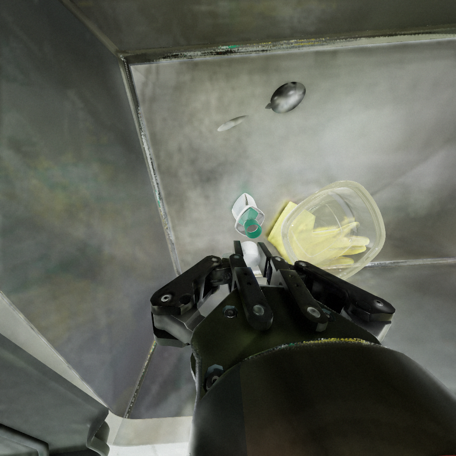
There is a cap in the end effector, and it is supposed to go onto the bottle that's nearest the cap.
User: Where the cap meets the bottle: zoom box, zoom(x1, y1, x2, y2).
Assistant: zoom(180, 170, 280, 270)
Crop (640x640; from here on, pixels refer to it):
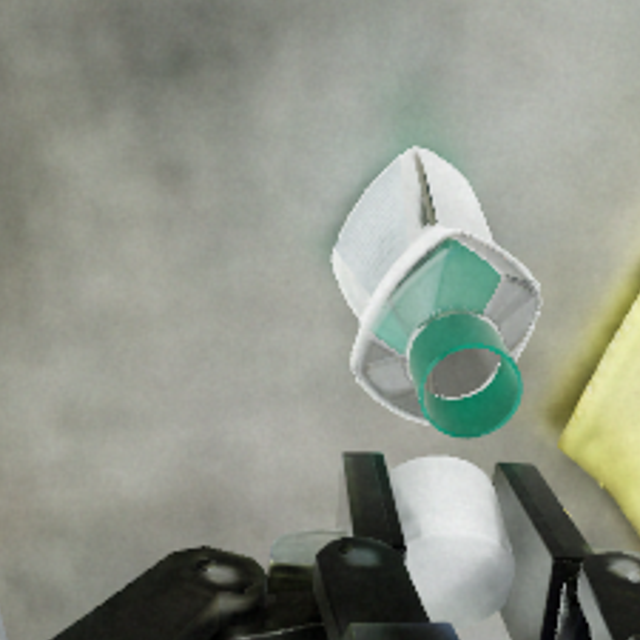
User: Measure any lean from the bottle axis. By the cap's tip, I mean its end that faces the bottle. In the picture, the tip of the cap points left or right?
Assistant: right
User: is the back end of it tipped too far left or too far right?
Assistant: left
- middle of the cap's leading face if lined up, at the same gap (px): (494, 447)
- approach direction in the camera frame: [-0.02, -0.40, 0.91]
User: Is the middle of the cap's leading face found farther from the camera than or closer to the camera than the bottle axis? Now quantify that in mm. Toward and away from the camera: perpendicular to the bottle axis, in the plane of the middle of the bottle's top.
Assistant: 7 mm farther
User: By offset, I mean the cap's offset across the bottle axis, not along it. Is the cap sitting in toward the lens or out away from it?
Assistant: out
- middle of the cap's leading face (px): (431, 506)
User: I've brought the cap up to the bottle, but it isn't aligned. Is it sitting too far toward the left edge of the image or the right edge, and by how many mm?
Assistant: The left edge, 14 mm
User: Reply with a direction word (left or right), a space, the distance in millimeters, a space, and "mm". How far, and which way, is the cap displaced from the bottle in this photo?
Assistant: left 14 mm
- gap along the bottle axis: 22 mm
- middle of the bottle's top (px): (470, 392)
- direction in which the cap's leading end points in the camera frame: [-0.03, -0.55, 0.83]
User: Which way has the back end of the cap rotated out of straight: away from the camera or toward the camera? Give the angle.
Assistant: Away from the camera, 9°
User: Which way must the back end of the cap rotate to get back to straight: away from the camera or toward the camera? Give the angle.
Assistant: Toward the camera, 9°
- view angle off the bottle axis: 27°
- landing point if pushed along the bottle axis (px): (415, 446)
